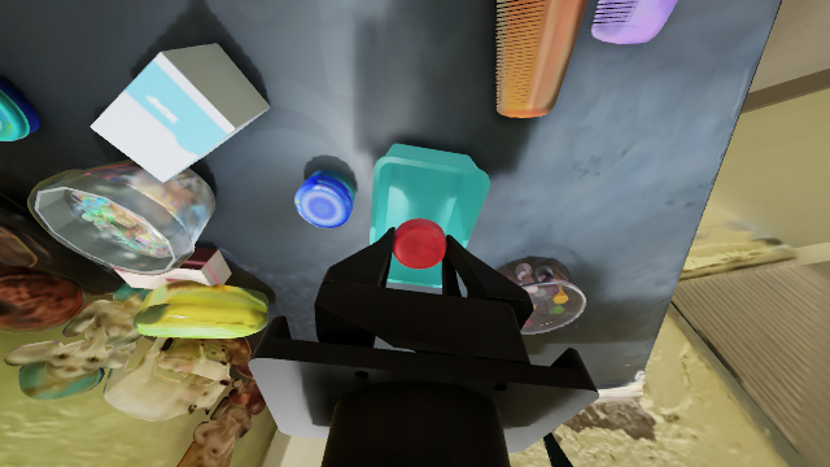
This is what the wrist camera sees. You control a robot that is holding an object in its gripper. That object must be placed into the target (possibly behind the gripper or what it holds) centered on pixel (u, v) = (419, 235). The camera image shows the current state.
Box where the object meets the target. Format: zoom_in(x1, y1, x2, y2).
zoom_in(280, 80, 530, 330)
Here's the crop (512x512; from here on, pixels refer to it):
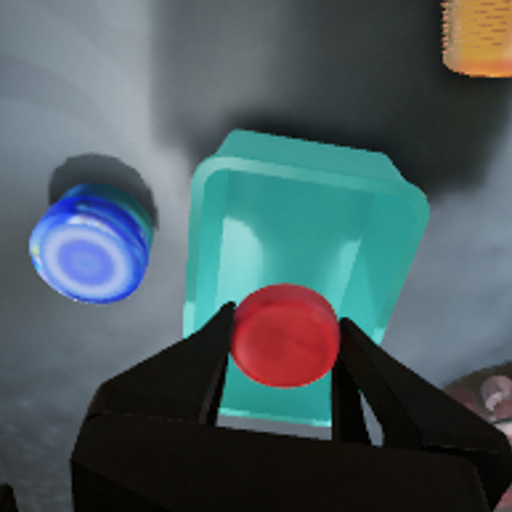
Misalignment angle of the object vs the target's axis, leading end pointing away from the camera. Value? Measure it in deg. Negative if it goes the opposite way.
6
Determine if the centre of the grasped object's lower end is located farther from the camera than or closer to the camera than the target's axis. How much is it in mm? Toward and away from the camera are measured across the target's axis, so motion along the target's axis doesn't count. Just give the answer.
closer, 1 mm
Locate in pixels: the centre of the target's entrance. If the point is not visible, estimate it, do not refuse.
(285, 319)
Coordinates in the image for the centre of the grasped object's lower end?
(284, 329)
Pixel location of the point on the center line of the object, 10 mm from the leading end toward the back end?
(284, 348)
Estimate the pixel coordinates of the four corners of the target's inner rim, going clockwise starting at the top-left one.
(205, 164), (424, 199), (339, 422), (188, 403)
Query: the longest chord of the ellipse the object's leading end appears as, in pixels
108 px
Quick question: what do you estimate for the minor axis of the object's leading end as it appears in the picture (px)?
88 px
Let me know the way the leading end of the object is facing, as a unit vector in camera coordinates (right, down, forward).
[0.02, -0.57, 0.82]
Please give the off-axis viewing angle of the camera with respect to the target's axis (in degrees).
41°
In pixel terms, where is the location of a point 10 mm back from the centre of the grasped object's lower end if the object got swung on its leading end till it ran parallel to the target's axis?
(284, 350)
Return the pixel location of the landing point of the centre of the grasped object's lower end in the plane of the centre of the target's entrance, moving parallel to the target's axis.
(285, 317)
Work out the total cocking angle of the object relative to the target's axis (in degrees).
7°
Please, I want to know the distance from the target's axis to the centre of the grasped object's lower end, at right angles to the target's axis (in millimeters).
1 mm
